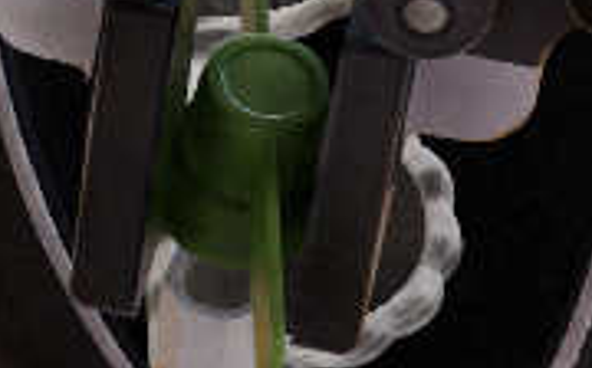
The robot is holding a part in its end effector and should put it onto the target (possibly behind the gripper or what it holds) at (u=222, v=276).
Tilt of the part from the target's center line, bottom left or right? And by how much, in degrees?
6° left
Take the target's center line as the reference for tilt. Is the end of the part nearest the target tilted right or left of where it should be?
left
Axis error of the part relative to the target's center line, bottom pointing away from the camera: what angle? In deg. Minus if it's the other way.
7
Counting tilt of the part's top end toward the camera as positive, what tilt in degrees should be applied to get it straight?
-7°
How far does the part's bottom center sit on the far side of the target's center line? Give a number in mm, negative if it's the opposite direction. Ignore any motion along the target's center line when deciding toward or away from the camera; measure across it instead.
0
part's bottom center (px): (237, 201)
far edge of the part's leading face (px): (245, 133)
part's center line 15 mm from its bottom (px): (261, 112)
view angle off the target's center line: 44°
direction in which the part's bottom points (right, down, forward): [-0.18, 0.59, 0.79]
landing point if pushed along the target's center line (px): (229, 274)
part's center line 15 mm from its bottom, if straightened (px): (248, 96)
